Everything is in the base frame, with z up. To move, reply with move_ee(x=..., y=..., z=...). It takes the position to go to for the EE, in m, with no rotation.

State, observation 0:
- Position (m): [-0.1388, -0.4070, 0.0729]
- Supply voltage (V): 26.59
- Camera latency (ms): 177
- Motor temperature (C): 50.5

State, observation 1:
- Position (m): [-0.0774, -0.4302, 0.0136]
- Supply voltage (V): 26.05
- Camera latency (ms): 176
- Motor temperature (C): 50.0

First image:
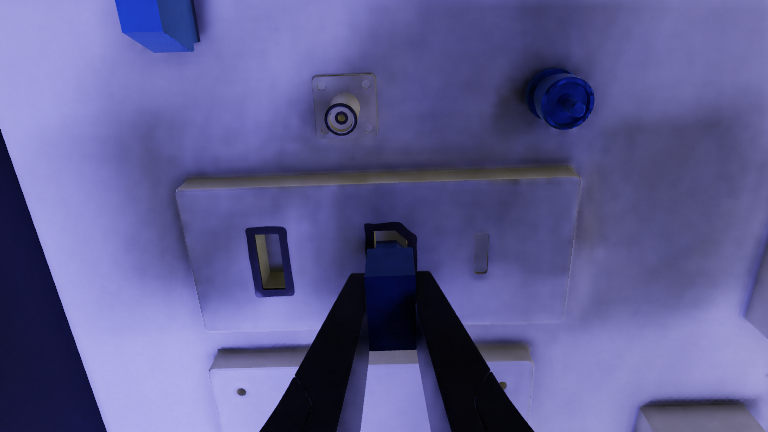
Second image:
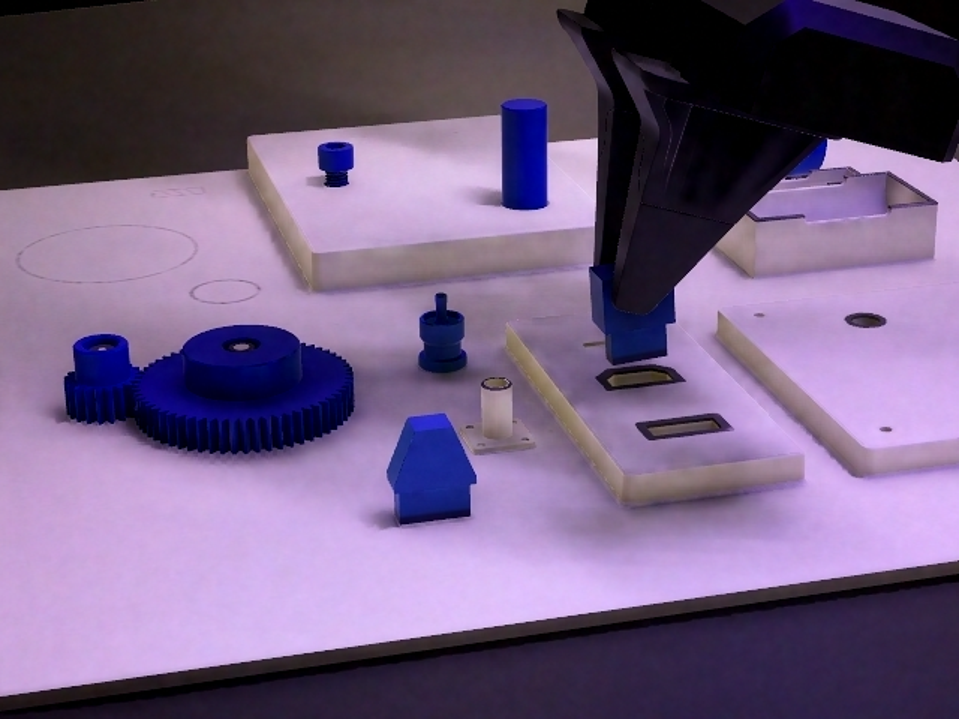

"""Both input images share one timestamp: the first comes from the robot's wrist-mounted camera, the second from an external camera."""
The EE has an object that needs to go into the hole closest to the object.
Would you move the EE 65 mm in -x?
move_ee(x=-0.1424, y=-0.4302, z=0.0136)
